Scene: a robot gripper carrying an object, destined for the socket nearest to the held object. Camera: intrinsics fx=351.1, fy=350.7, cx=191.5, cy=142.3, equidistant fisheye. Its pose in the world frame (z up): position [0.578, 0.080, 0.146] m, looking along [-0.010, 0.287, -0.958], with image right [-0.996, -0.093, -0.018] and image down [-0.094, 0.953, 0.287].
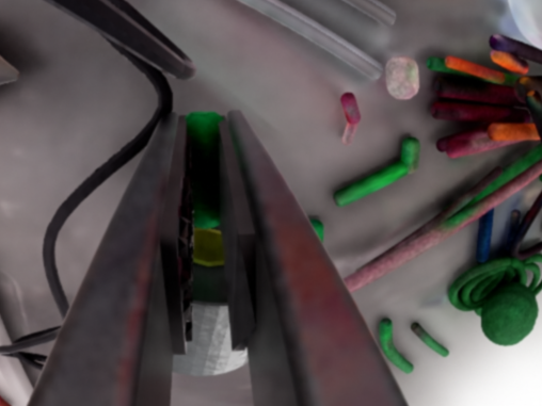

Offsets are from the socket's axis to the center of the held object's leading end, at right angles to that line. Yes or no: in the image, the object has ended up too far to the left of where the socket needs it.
Yes
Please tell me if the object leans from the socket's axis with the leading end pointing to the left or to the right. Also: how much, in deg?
right, 10°
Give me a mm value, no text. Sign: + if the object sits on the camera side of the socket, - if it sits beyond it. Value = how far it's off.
7.3
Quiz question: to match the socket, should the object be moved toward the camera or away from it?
Away from it
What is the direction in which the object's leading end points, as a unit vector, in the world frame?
[-0.13, 0.99, 0.12]
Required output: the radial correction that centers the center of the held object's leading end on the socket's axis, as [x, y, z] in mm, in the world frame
[-2.0, 0.1, -7.2]
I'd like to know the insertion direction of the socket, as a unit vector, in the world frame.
[0.03, 1.00, 0.00]
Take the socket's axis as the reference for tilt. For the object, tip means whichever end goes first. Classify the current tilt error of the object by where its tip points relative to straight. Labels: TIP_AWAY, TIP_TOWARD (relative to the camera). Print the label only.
TIP_TOWARD
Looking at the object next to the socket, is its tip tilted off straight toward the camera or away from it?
Its tip is tilted off toward the camera.
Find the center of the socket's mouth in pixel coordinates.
(206, 245)
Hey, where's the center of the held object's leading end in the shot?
(205, 224)
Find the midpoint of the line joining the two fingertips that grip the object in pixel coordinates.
(204, 159)
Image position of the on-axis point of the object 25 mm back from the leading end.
(203, 127)
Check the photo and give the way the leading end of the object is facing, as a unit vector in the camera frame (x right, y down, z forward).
[0.03, 0.98, 0.17]
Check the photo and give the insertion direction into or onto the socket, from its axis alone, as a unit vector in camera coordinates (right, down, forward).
[-0.13, 0.95, 0.29]
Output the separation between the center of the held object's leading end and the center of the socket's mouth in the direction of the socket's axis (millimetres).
11.1 mm
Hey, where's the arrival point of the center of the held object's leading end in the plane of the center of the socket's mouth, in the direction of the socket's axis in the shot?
(199, 258)
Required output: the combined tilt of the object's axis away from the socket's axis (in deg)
11°
